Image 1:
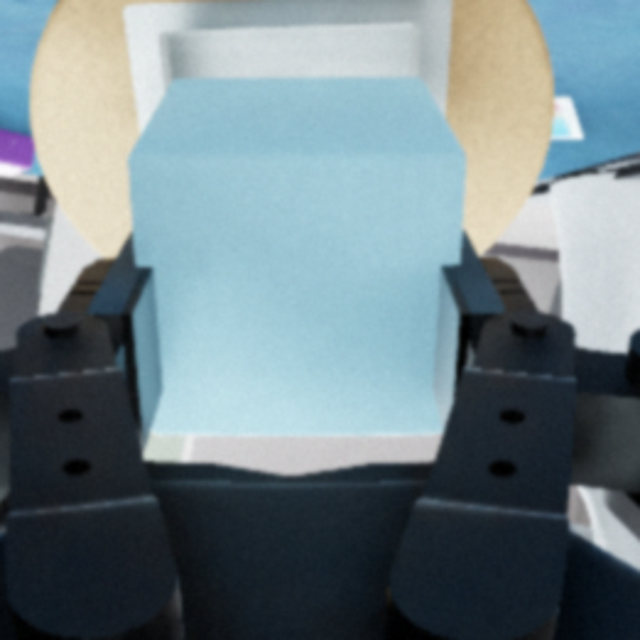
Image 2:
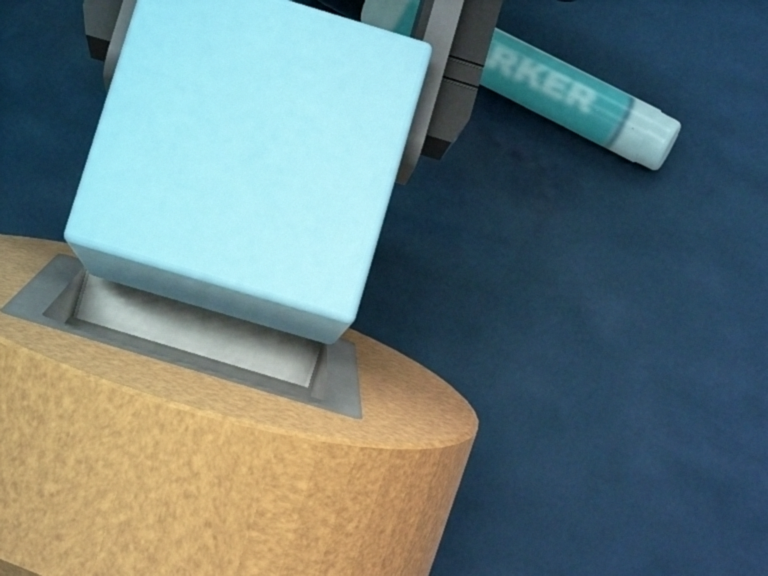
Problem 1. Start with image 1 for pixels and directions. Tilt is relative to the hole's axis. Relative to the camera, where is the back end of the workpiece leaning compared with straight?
Toward the camera
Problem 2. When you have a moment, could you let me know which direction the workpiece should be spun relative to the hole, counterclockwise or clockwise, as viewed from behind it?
Counterclockwise
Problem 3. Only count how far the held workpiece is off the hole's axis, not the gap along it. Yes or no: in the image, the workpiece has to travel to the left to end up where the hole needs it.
Yes
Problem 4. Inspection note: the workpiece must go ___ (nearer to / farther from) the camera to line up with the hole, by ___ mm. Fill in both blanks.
Nearer to, 8.9 mm
